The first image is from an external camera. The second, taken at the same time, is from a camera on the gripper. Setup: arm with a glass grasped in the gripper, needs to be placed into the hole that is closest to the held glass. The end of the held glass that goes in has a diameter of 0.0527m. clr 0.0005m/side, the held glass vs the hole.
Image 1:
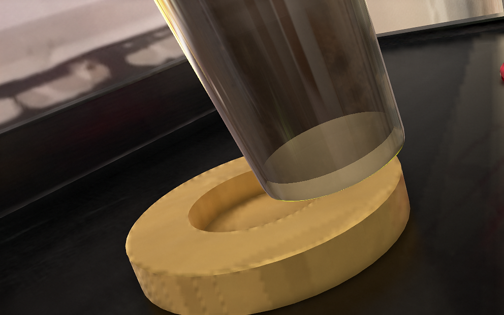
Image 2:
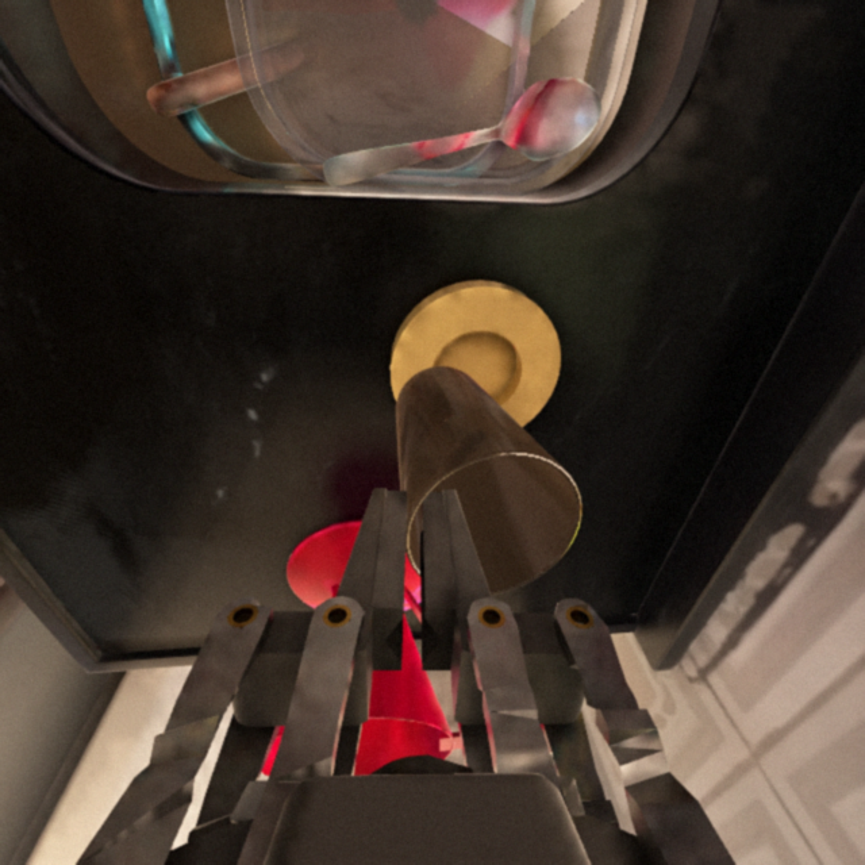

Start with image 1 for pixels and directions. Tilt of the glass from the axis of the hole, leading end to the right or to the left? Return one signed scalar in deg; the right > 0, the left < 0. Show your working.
Leading end at (333, 162)
50 mm back along its center line: (274, 27)
If it were straight, that would be at (294, 19)
The difference has a component of 21.0 px to the left
At about 3.19 px/mm, that's 21.0 / 3.19 = 6.6 mm
Its tail end leans asin(6.6 / 50) = 8° that way, so its leading end points to the right
So: 8
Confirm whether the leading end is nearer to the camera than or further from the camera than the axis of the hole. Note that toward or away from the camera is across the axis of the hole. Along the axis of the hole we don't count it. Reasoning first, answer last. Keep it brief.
Image 1: leading end at (333, 162), hole at (258, 193)
Image 2: leading end at (438, 406), hole at (476, 375)
Let g be the gap along the axis, d the offset away from image 1's camera, and s the offset to the right in image 1
s ≈ 28.2 mm
In image 1 it looks 2.0 mm out along the axis: 0.93 g + 0.36 d - 0.03 s = 2.0
In image 2 it looks 7.8 mm out along the axis: 0.47 g + 0.82 d + 0.33 s = 7.8
Solving: g = 4.8 mm, d = -4.6 mm
So: Nearer
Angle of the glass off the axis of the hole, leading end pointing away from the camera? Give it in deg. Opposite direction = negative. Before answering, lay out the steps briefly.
If it were straight, the glass would be seen about 70° from end-on
It's seen about 68° from end-on
Its tail end leans 70 - 68 = 2° nearer to the camera, so its leading end points further from the camera
So: 2
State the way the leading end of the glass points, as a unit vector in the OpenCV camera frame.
[0.42, 0.85, 0.31]
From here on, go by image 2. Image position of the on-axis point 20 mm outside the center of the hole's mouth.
(483, 391)
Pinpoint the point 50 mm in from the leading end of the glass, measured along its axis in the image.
(457, 447)
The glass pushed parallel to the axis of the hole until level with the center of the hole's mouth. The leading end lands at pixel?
(437, 402)
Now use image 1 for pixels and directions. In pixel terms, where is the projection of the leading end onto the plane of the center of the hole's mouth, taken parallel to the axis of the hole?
(336, 175)
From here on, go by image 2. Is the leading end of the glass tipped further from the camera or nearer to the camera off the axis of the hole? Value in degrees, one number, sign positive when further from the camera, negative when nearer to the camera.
5
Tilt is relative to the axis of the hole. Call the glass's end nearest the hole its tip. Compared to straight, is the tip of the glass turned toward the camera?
No
